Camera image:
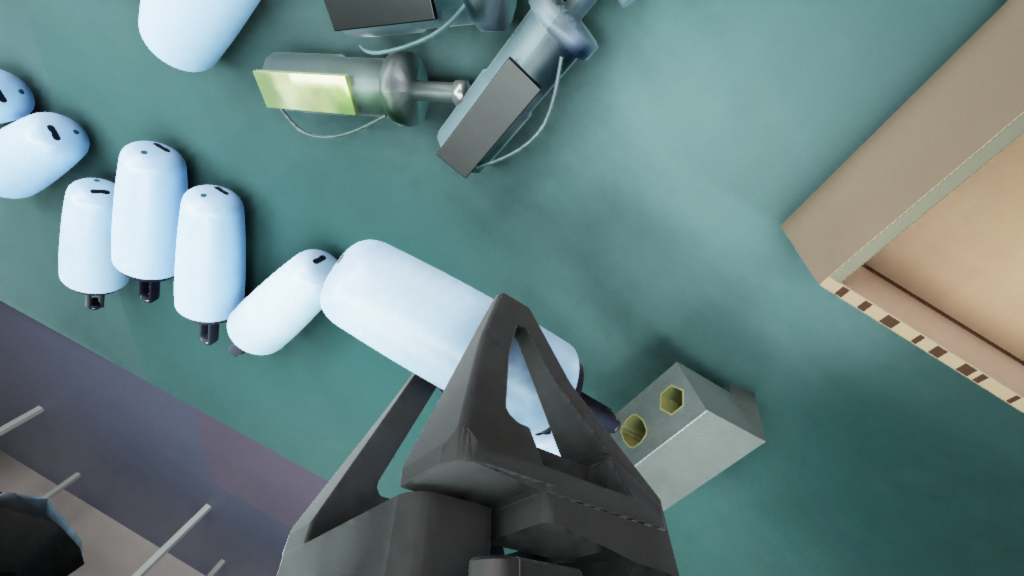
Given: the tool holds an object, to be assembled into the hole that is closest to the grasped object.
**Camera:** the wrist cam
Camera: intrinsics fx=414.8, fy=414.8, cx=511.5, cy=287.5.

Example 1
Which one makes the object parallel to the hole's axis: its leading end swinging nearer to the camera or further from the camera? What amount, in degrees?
0°

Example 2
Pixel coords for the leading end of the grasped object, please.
(617, 427)

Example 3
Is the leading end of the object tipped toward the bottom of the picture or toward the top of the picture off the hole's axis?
Down

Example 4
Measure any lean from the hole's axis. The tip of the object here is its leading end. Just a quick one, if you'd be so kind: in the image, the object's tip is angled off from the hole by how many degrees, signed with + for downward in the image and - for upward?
+4°

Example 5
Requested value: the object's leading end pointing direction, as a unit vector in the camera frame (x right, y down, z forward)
[0.77, 0.51, 0.39]

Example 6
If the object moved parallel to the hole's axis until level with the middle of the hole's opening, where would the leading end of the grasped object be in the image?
(635, 435)

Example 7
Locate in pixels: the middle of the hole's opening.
(633, 430)

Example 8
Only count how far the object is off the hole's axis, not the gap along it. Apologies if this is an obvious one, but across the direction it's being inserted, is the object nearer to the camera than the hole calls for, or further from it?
nearer

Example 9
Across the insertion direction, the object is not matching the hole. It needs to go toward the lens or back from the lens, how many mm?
Back from the lens, 1.9 mm.

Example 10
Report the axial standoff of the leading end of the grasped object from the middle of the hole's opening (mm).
11.7 mm

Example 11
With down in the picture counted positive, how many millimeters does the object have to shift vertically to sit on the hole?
-1.6 mm

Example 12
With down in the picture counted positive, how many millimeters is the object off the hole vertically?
1.6 mm
